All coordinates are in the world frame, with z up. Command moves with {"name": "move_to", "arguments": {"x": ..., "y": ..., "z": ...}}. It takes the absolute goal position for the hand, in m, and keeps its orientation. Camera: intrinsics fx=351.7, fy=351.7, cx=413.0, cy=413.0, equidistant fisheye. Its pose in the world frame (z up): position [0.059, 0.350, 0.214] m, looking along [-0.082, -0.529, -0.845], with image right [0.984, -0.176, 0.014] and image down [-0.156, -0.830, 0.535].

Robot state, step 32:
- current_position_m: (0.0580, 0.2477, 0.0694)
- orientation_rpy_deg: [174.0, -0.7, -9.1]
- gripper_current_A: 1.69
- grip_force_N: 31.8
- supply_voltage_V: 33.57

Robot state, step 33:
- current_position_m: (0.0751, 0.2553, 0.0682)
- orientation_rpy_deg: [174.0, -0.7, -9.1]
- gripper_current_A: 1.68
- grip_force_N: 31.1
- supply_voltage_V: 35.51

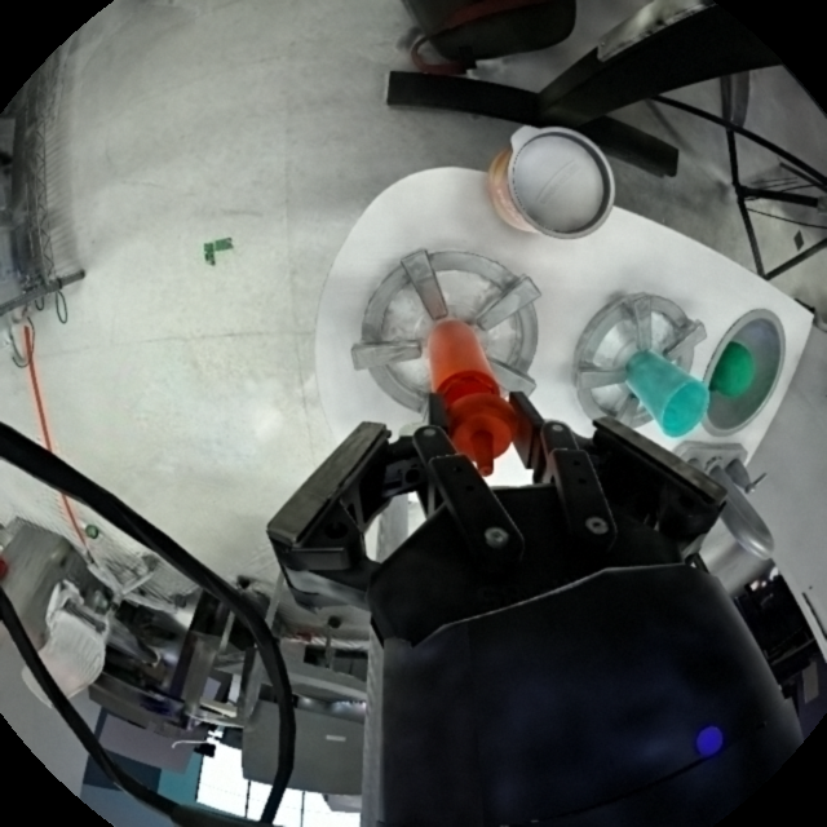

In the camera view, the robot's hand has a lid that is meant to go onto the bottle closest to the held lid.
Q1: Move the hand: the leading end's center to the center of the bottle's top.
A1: {"name": "move_to", "arguments": {"x": 0.0729, "y": 0.2553, "z": 0.0501}}

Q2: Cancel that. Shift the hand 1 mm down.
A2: {"name": "move_to", "arguments": {"x": 0.0751, "y": 0.2553, "z": 0.0672}}

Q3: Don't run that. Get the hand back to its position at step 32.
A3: {"name": "move_to", "arguments": {"x": 0.0580, "y": 0.2477, "z": 0.0694}}
